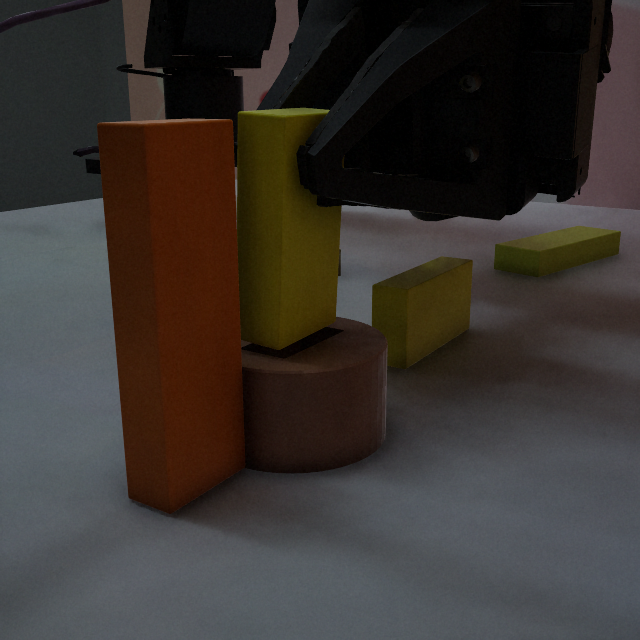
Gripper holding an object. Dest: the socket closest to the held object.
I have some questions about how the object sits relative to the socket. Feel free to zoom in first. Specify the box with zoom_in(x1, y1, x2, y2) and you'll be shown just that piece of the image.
zoom_in(130, 40, 510, 420)
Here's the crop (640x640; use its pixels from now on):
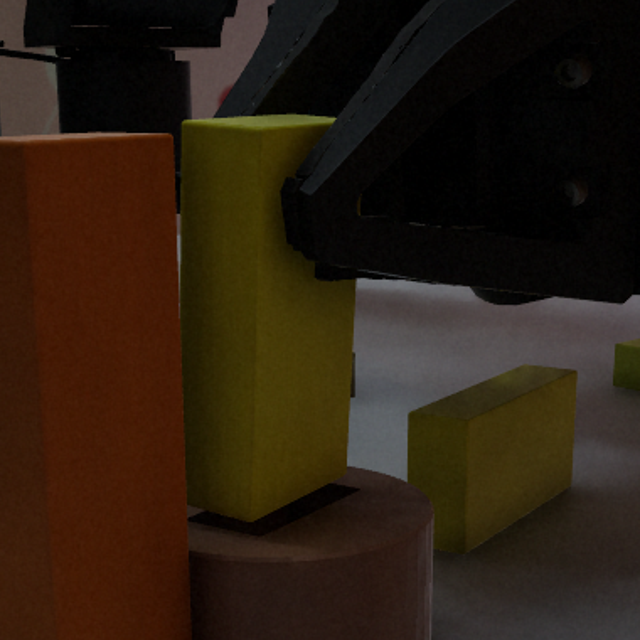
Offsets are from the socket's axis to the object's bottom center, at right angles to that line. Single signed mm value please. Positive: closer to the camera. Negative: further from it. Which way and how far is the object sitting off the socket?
2
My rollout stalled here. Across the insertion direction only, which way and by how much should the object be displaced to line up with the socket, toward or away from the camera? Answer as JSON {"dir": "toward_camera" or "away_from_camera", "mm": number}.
{"dir": "away_from_camera", "mm": 2}
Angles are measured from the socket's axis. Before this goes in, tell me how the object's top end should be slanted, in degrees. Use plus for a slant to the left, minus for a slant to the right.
+3°
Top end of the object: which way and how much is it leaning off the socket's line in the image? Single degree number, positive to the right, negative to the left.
3°
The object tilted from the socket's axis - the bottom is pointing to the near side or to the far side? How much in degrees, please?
far side, 3°
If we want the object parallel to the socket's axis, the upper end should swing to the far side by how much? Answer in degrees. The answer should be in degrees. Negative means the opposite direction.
3
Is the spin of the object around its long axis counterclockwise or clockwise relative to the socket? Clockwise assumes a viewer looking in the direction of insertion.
counterclockwise
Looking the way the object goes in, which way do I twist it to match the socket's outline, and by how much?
Clockwise, 2°
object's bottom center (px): (265, 489)
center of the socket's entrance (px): (276, 503)
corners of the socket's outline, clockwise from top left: (183, 519), (289, 475), (362, 489), (260, 537)
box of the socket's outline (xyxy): [183, 475, 362, 537]
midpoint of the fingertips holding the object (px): (250, 217)
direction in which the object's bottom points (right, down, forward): [-0.04, 0.94, 0.32]
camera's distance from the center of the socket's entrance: 21.9 cm
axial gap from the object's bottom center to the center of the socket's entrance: 3 mm
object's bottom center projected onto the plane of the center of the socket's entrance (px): (265, 507)
